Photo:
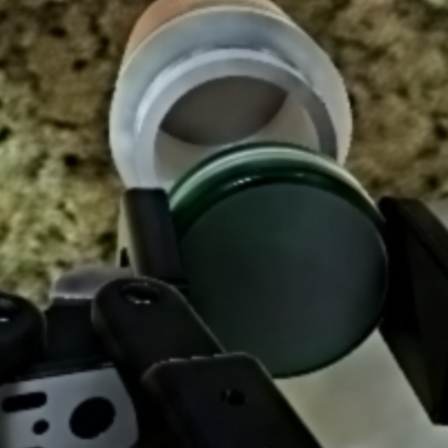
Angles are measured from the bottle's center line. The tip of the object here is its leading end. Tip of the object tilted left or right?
Left
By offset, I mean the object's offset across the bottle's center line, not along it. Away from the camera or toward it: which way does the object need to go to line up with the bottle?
toward
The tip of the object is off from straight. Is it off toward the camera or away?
toward
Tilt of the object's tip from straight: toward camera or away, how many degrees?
Toward, 7°
